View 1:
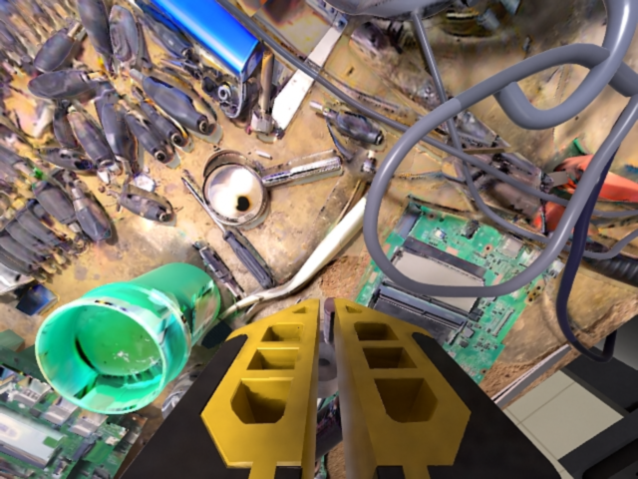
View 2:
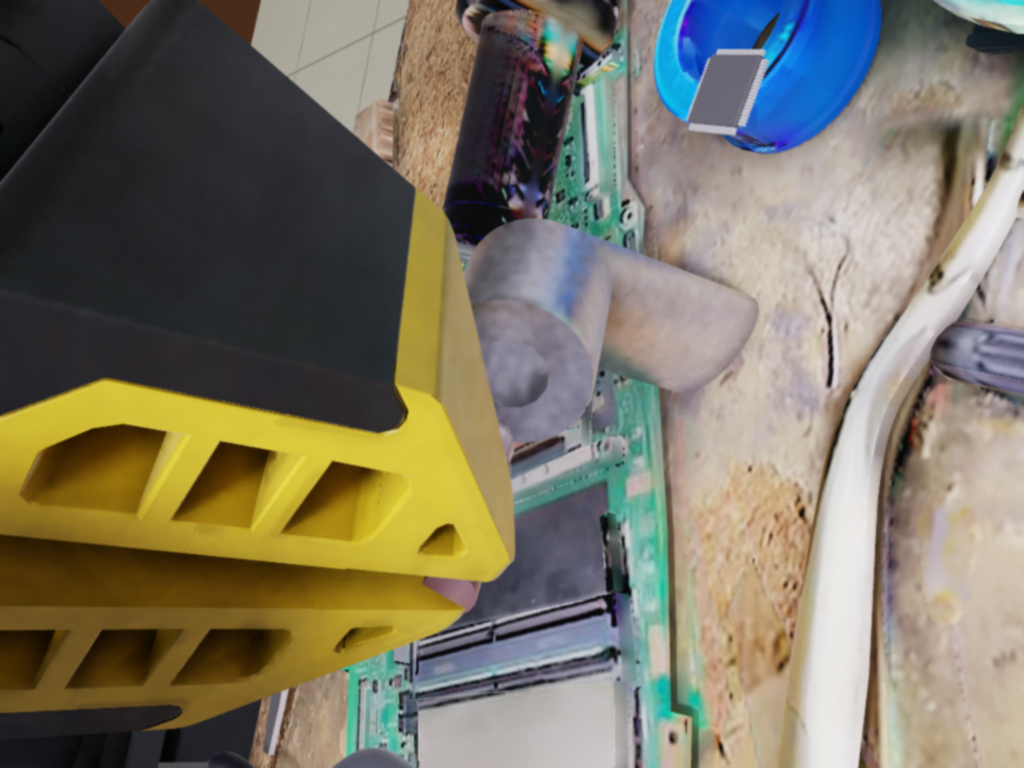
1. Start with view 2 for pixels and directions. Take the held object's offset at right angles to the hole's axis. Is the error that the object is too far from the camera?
Yes
